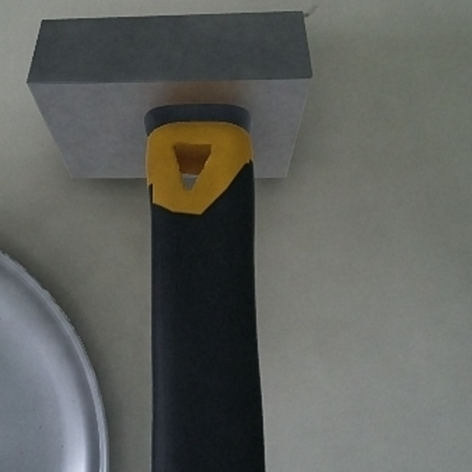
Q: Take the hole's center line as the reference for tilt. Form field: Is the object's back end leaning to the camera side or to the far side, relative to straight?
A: The back end leans 6° to the far side.

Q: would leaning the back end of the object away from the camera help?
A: no
